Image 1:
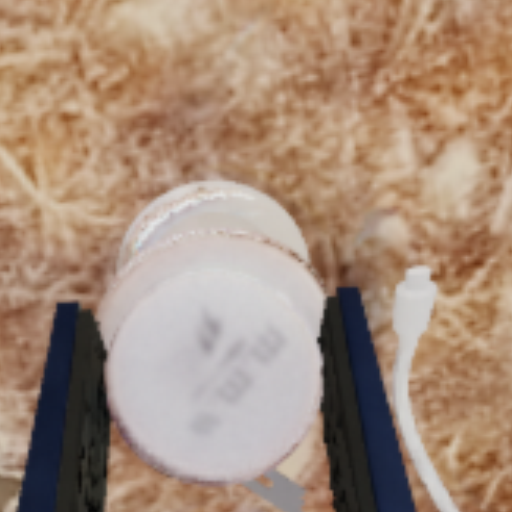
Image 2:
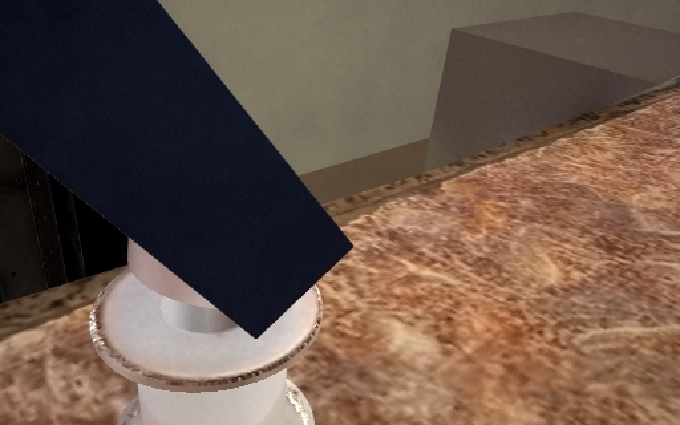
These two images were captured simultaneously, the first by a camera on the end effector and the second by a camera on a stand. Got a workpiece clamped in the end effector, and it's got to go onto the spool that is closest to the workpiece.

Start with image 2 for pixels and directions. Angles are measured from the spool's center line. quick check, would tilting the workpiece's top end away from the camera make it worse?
yes
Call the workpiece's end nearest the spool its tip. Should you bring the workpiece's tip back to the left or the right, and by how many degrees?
The right, 9°
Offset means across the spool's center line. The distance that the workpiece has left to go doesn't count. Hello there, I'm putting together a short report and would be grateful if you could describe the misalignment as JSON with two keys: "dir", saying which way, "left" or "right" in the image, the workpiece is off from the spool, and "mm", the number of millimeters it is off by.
{"dir": "right", "mm": 2.2}
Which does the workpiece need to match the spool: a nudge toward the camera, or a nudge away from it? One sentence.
It needs a nudge toward the camera.
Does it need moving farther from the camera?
No.
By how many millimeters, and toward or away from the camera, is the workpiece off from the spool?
1.4 mm away from the camera.
